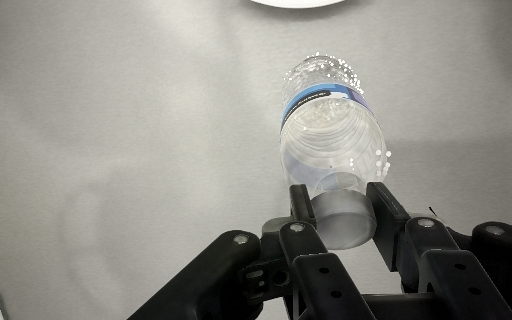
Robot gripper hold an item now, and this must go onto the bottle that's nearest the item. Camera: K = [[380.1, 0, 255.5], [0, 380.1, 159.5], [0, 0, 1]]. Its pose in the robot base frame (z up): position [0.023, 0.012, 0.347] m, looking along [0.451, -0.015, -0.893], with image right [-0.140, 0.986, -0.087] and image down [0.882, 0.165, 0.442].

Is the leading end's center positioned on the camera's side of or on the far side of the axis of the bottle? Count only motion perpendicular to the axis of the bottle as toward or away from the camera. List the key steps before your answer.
Leading end at (337,209), bottle at (342,204)
Gap along the axis ≈ 10.5 mm
Pushed straight on, it lands at (334,196)
Its miss has a component of 9.1 px towards the camera
Scale that way ≈ 1.84 px/mm
Offset = 9.1 / 1.84 = 4.9 mm
Final answer: camera's side

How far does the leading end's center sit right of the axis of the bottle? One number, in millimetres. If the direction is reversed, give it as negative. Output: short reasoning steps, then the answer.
Leading end at (337,209), bottle at (342,204)
Gap along the axis ≈ 10.5 mm
Pushed straight on, it lands at (334,196)
Its miss has a component of 6.1 px left
Scale that way ≈ 2.21 px/mm
Offset = 6.1 / 2.21 = 2.8 mm
Final answer: -2.8

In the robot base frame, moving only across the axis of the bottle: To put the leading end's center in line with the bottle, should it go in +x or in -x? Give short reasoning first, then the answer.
Move right ≈ 2.7 mm, along [-0.39, 0.92, 0.00]
Move away from the camera ≈ 4.9 mm, along [0.92, 0.39, 0.00]
x: 2.7 × -0.39 + 4.9 × 0.92 = 3.5 mm
Final answer: +x

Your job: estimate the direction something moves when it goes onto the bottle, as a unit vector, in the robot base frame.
[0.00, 0.00, -1.00]

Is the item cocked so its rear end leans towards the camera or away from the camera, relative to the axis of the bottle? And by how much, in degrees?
away, 21°

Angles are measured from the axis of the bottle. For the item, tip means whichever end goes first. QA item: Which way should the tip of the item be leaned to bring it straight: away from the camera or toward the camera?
The tip should be leaned 21° away from the camera.

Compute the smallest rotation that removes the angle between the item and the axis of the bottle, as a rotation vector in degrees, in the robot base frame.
[8, -19, 0]
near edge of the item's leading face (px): (332,188)
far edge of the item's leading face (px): (340,227)
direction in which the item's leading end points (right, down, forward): [-0.01, -0.73, 0.69]
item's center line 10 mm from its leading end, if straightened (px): (339,223)
